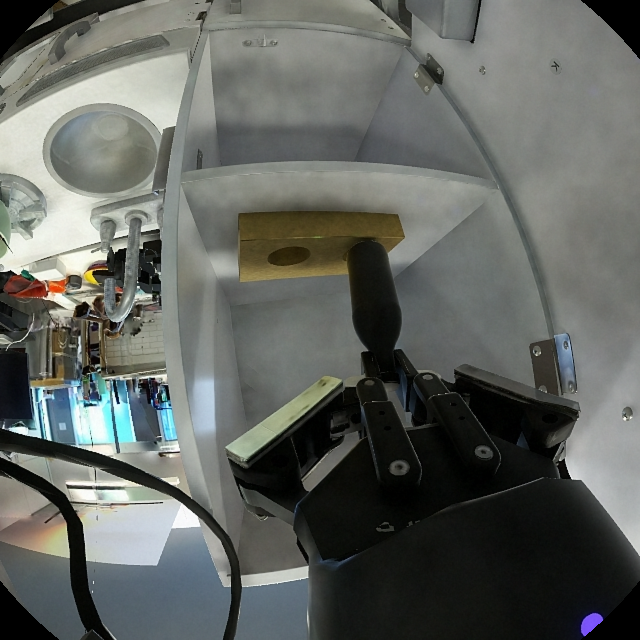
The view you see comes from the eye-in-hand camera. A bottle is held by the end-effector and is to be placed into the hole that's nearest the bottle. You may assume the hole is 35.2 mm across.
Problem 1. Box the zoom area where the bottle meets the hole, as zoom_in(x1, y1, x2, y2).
zoom_in(270, 150, 530, 410)
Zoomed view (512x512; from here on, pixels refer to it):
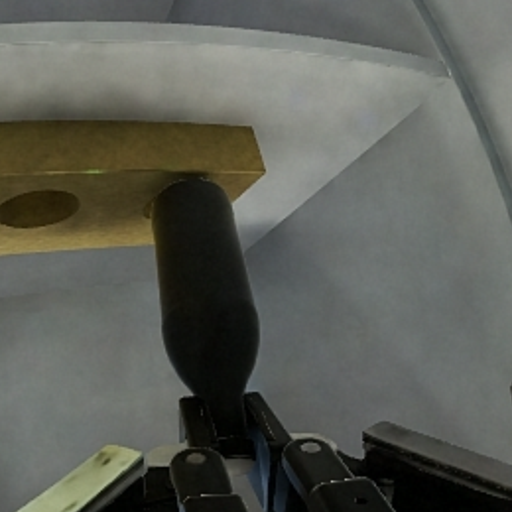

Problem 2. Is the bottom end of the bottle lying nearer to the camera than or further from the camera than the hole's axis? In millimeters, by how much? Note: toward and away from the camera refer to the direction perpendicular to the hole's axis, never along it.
Hard to tell from this view: probably between 23.0 mm nearer and 13.0 mm nearer. I'd look again from closer, or from another side.

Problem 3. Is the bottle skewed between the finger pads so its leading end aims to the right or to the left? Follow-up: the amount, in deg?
right, 1°

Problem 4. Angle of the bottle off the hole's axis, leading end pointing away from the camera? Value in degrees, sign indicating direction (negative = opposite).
27

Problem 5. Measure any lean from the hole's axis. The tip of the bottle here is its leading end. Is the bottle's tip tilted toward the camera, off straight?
No.

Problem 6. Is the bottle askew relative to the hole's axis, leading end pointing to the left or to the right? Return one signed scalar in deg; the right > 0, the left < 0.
2
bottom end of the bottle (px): (190, 208)
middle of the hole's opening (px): (181, 204)
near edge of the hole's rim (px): (177, 189)
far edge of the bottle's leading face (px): (196, 236)
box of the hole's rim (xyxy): [142, 186, 220, 221]
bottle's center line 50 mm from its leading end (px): (208, 307)
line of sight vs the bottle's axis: 42°
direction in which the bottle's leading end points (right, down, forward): [-0.01, -0.81, 0.59]
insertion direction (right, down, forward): [-0.17, -0.97, 0.18]
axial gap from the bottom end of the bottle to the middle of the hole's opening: 10.1 mm
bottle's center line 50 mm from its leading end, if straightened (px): (218, 331)
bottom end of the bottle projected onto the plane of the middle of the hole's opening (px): (184, 185)
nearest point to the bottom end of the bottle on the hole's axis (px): (186, 226)
